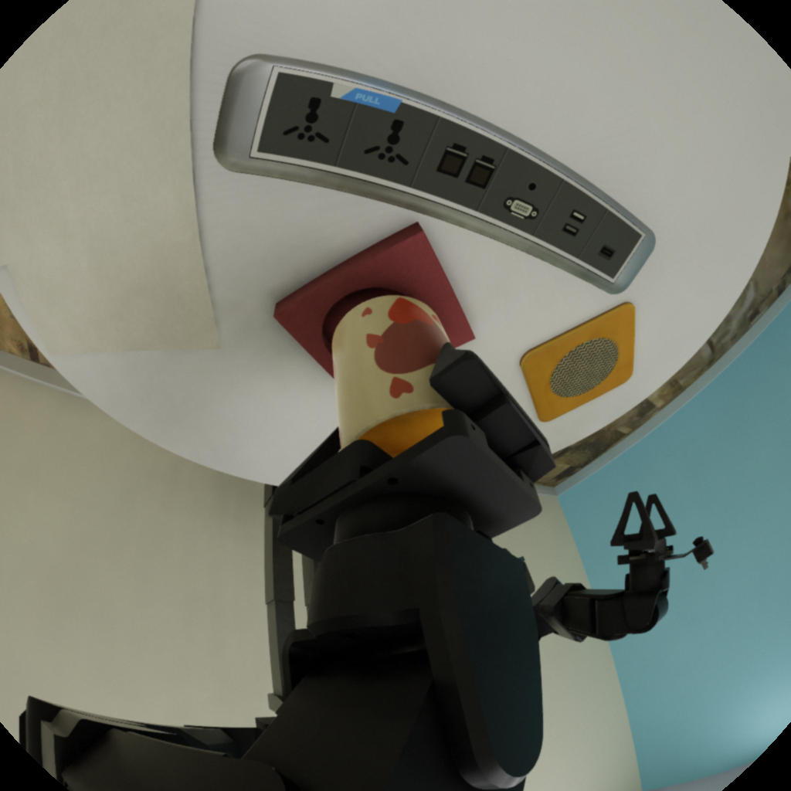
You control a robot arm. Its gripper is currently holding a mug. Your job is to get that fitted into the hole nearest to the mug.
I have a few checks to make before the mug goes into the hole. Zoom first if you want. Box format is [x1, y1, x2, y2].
[240, 120, 560, 440]
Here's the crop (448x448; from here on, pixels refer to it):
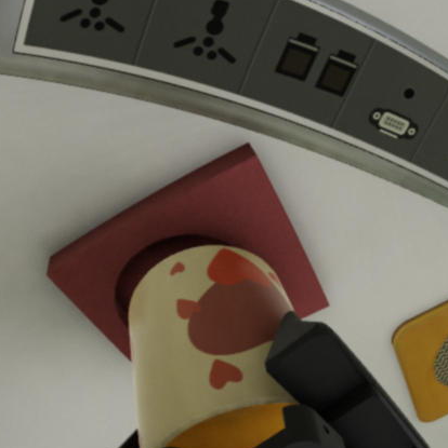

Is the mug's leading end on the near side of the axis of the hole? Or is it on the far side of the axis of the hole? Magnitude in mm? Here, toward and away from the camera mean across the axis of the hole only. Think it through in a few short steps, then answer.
Leading end at x=205, y=308, hole at x=185, y=295
Gap along the axis ≈ 26.8 mm
Pushed straight in, it lands at x=199, y=278
Its miss has a component of 14.4 px to the near side
Scale that way ≈ 1.41 px/mm
Offset = 14.4 / 1.41 = 10.2 mm
=> 10.2 mm to the near side

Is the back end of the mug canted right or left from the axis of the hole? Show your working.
Leading end at x=205, y=308
50 mm back along its center line: x=225, y=378
If it were straight, that would be at x=221, y=378
The difference has a component of 3.2 px right
At about 2.25 px/mm, that's 3.2 / 2.25 = 1.4 mm
Its back end leans asin(1.4 / 50) = 2° that way, so its leading end points left
=> Right
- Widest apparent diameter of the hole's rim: 142 px
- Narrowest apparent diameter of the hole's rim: 111 px
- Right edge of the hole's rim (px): x=255, y=282
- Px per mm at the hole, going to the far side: 1.4
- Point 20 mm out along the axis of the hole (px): x=189, y=318
